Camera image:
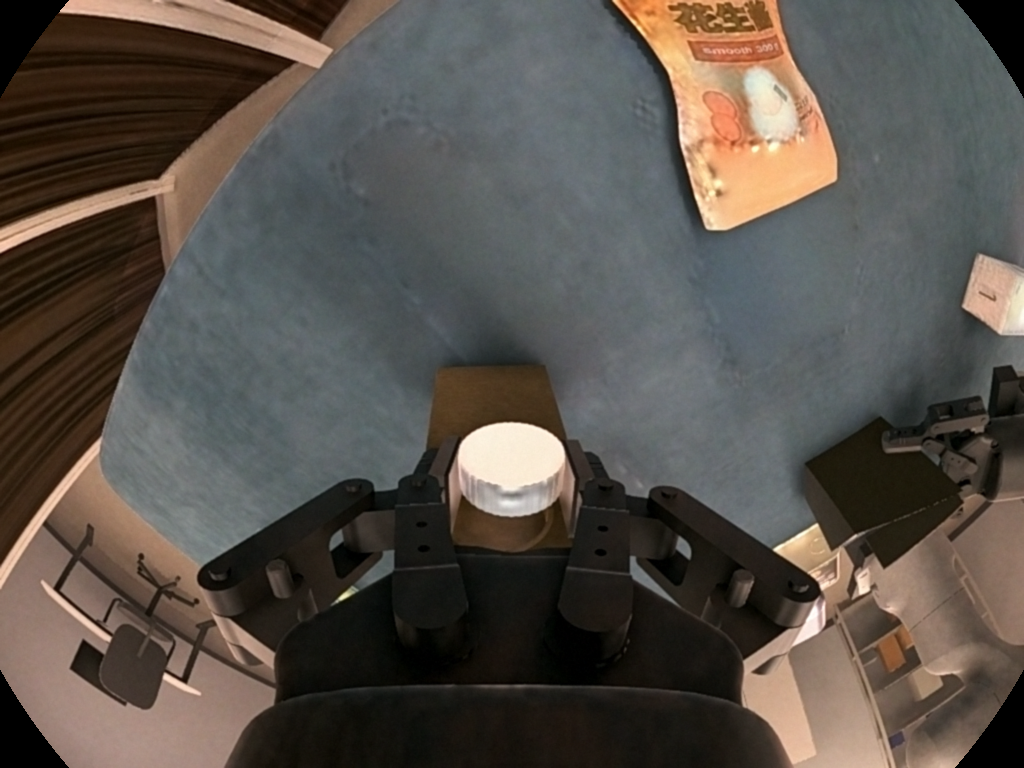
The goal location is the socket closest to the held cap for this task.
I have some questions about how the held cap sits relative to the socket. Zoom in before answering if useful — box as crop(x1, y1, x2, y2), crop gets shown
crop(380, 400, 600, 620)
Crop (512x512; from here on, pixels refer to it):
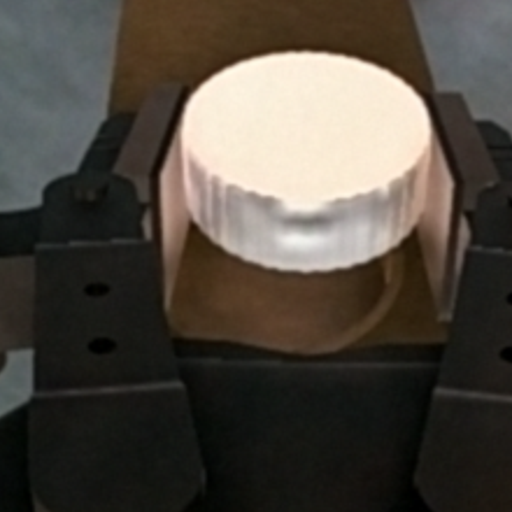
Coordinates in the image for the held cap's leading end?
(305, 186)
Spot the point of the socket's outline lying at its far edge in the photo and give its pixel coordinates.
(274, 171)
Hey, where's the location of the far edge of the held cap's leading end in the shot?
(304, 115)
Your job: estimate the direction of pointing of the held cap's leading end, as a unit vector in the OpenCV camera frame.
[-0.02, 0.89, 0.46]
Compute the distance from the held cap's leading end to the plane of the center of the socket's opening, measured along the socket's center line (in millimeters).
12 mm
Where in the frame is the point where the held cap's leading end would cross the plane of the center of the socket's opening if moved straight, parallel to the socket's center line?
(304, 233)
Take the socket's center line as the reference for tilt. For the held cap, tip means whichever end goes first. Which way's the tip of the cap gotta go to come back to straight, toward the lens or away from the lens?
Away
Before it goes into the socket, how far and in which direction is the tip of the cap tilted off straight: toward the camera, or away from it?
5° toward the camera
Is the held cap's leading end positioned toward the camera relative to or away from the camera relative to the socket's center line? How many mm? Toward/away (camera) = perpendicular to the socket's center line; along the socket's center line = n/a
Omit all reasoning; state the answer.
Away, 5 mm
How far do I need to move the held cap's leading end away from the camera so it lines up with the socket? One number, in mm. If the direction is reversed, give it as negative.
-5
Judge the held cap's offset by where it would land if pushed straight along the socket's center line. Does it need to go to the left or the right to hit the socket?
left
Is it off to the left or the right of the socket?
right
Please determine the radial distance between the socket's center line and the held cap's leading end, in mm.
7 mm
